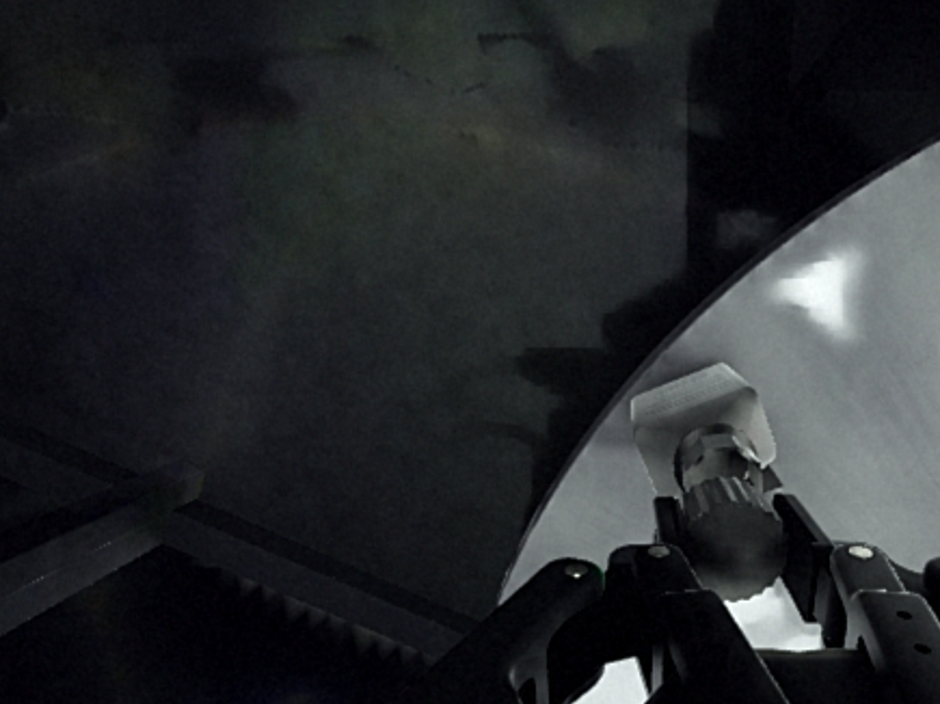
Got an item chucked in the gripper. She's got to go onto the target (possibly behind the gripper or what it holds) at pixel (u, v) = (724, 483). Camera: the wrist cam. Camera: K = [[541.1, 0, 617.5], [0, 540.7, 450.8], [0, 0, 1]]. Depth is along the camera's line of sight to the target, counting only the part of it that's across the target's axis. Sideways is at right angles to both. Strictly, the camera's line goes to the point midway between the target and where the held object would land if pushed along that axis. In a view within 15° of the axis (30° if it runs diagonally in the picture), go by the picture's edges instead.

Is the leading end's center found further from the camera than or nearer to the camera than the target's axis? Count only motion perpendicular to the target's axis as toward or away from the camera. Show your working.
Leading end at (720,525), target at (724,483)
Gap along the axis ≈ 20.1 mm
Pushed straight on, it lands at (710,500)
Its miss has a component of 10.4 px further from the camera
Scale that way ≈ 2.66 px/mm
Offset = 10.4 / 2.66 = 3.9 mm
Final answer: Further
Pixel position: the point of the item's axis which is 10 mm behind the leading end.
(726,540)
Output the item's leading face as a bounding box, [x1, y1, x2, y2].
[667, 475, 773, 572]
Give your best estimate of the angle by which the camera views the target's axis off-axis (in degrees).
24°
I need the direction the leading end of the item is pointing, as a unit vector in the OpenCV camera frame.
[-0.01, -0.30, 0.95]
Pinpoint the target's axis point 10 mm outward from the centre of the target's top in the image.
(730,494)
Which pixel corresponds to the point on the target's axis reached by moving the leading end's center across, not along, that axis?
(736,506)
